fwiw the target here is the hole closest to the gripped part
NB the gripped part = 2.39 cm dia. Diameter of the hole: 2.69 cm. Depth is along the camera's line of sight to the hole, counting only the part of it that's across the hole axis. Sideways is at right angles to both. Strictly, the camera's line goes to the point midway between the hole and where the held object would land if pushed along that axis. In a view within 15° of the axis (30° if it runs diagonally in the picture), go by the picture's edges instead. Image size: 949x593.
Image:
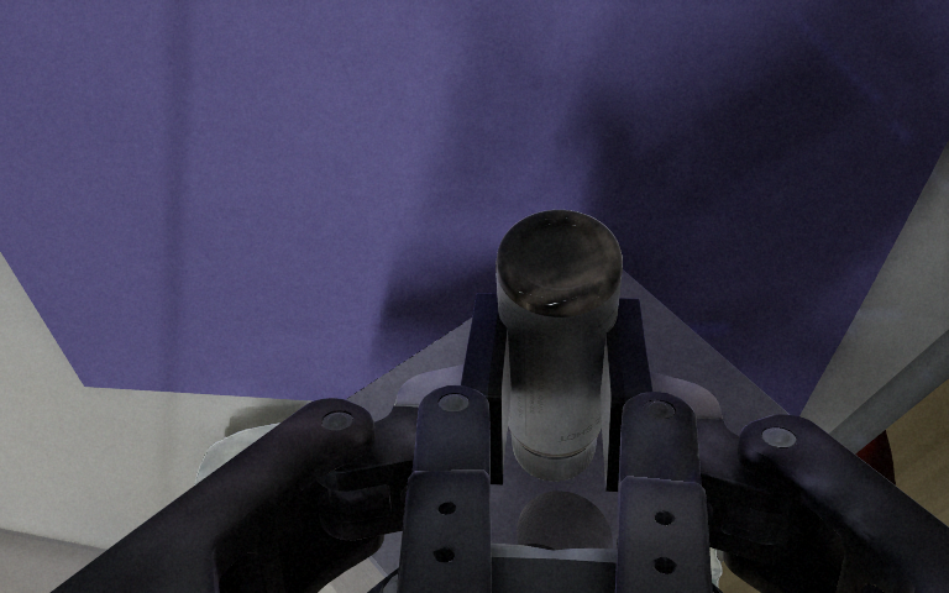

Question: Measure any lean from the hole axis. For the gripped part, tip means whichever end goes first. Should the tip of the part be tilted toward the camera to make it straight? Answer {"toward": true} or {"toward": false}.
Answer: {"toward": true}

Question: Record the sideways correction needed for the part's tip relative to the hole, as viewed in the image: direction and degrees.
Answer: Left, 9.7°

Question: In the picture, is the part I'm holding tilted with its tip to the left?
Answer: No

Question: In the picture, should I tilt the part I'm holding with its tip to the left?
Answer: Yes

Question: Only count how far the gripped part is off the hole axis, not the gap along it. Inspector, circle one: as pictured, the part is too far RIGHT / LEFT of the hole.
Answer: Left

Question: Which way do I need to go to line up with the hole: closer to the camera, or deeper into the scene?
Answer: Closer to the camera.

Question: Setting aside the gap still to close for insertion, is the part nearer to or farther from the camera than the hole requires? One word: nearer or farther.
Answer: farther
